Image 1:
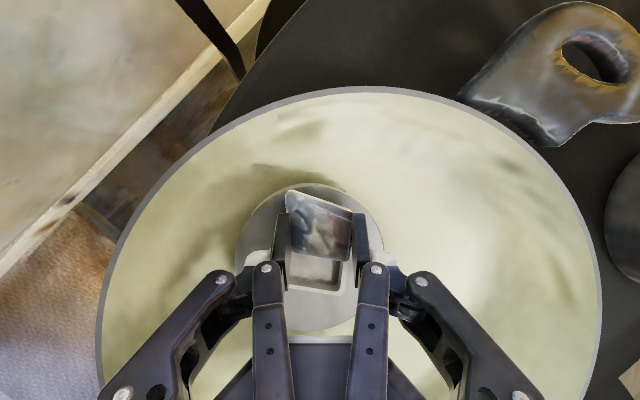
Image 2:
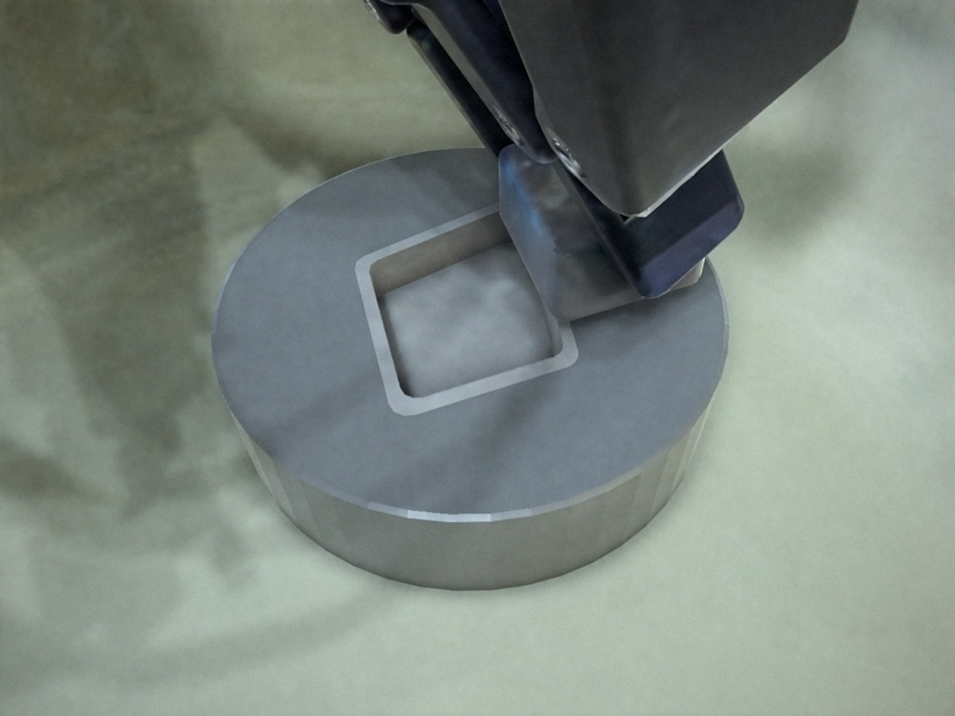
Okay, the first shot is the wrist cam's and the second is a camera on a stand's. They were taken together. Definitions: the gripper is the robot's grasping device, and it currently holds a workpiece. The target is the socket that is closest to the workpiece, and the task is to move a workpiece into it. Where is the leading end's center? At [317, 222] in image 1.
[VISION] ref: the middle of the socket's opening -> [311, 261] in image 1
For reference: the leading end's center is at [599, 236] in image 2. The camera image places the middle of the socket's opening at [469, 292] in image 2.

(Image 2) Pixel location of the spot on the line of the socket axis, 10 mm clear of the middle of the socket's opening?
[467, 252]

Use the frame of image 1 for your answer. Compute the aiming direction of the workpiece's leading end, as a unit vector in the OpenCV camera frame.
[-0.03, -0.13, 0.99]

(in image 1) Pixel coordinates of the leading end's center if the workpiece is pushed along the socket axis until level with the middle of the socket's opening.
[316, 220]

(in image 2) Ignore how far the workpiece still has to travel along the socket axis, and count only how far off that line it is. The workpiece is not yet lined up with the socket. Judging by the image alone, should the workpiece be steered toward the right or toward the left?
Toward the left

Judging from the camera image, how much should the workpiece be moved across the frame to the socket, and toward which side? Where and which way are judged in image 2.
24.5 mm toward the left

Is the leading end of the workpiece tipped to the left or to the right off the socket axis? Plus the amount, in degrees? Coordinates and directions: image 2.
1° right

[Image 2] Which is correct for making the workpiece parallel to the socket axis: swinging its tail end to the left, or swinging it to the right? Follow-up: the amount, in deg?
1° right

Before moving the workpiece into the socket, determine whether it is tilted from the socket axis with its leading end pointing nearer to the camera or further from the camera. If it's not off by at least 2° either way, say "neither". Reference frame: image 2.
nearer

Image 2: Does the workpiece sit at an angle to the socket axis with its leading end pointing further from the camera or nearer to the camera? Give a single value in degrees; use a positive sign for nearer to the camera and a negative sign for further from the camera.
3

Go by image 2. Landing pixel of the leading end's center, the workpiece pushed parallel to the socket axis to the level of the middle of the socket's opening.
[596, 257]

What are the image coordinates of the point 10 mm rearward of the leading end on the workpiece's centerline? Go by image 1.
[317, 225]

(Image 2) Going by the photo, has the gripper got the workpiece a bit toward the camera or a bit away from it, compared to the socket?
A bit away from the camera, 11.5 mm.

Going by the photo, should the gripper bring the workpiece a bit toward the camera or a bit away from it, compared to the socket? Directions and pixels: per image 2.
A bit toward the camera, 11.5 mm.

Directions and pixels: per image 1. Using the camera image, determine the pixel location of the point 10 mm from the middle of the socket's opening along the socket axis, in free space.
[312, 267]

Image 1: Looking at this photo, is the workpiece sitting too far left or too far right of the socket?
It's sitting too far right.

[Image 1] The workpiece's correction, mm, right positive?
-9.7 mm
